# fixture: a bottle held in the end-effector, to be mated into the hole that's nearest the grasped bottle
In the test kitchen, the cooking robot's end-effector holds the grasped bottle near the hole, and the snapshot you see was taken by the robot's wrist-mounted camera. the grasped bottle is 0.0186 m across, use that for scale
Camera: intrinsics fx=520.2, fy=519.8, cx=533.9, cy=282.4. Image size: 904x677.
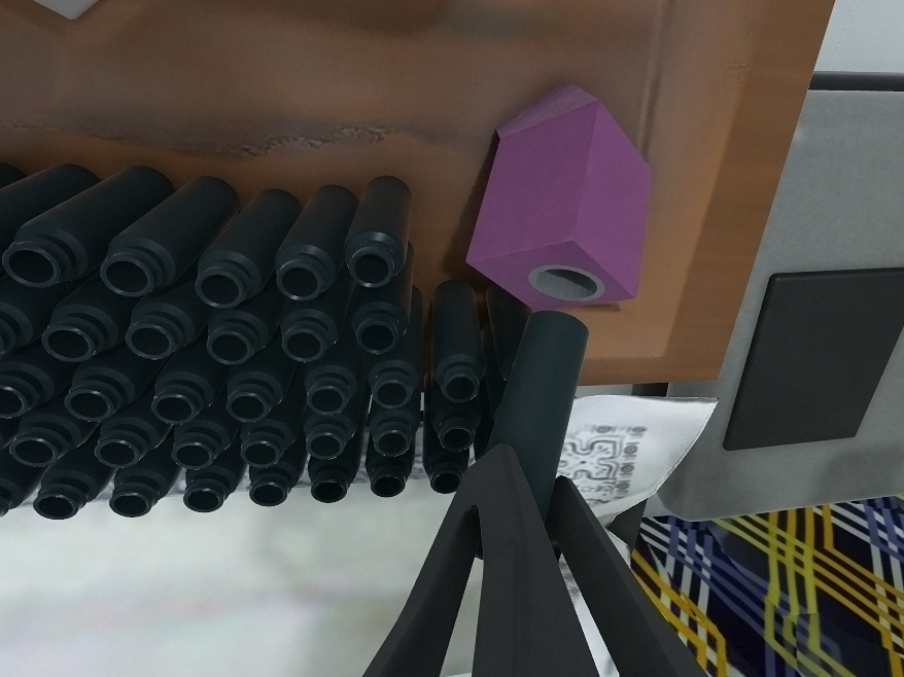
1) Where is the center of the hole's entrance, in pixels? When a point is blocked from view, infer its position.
(566,284)
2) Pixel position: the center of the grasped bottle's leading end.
(558,325)
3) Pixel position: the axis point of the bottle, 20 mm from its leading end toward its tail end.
(541,387)
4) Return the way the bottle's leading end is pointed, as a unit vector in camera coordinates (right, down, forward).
[0.26, -0.80, 0.54]
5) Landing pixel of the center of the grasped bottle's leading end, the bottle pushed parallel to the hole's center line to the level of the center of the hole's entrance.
(567,280)
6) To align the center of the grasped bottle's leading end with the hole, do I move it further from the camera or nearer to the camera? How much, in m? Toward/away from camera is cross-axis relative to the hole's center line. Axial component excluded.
Further, 0.0027 m
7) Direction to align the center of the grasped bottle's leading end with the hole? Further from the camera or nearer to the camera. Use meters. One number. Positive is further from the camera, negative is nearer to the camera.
0.0027
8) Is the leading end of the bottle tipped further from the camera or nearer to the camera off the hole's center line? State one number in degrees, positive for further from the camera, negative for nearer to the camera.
7.8
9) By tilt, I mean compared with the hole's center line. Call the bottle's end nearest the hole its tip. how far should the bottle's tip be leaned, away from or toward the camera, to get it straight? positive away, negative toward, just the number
-7.8°
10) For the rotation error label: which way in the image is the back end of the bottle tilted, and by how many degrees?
Left, 4.4°
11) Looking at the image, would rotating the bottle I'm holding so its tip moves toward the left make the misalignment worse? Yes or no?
No
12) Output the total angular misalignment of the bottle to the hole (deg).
8.9°
